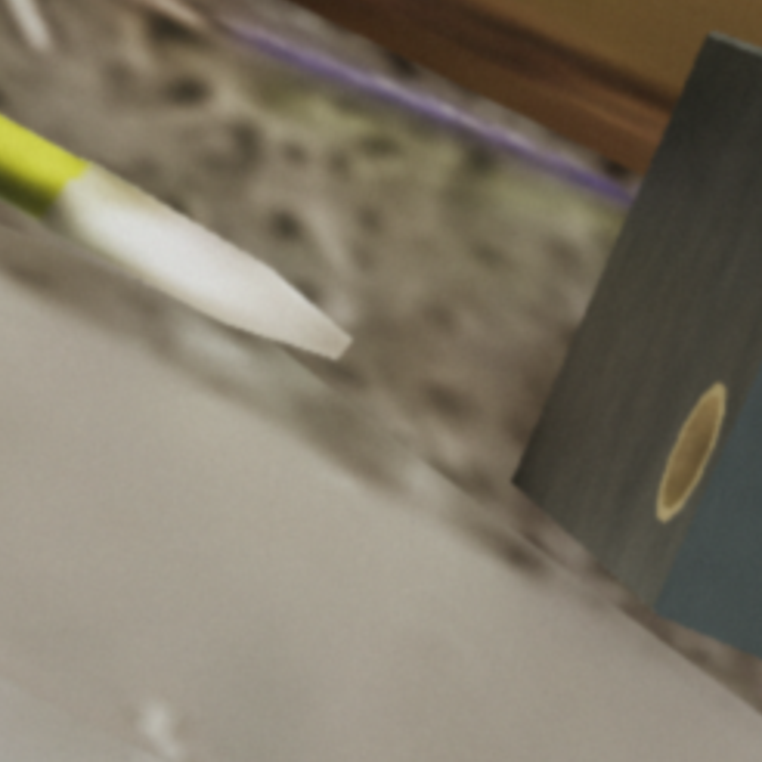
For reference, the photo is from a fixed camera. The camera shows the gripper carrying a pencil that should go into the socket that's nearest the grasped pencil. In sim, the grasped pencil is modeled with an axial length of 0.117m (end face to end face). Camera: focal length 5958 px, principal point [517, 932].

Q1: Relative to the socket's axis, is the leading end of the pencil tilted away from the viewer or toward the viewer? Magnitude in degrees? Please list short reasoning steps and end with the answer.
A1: If it were straight, the pencil would be seen about 80° from end-on
It's seen about 84° from end-on
Its back end leans 84 - 80 = 4° away from the viewer, so its leading end points toward the viewer
Answer: Toward, 4°
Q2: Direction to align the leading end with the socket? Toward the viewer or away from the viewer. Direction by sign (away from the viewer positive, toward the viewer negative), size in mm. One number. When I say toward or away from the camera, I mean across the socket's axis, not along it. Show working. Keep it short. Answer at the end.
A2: Leading end at [345, 349], socket at [691, 452]
Gap along the axis ≈ 26.8 mm
Pushed straight in, it lands at [664, 485]
Its miss has a component of 11.4 px away from the viewer
Scale that way ≈ 3.04 px/mm
Offset = 11.4 / 3.04 = 3.8 mm
Answer: -3.8
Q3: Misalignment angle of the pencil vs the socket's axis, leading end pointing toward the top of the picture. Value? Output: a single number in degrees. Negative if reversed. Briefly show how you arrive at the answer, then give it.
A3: Leading end at [345, 349]
20 mm back along its center line: [111, 219]
If it were straight, that would be at [101, 245]
The difference has a component of 27.8 px toward the top of the picture
At about 13.47 px/mm, that's 27.8 / 13.47 = 2.1 mm
Its back end leans asin(2.1 / 20) = 6° that way, so its leading end points toward the bottom of the picture
Answer: -6
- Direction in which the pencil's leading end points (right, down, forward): [0.87, 0.47, 0.17]
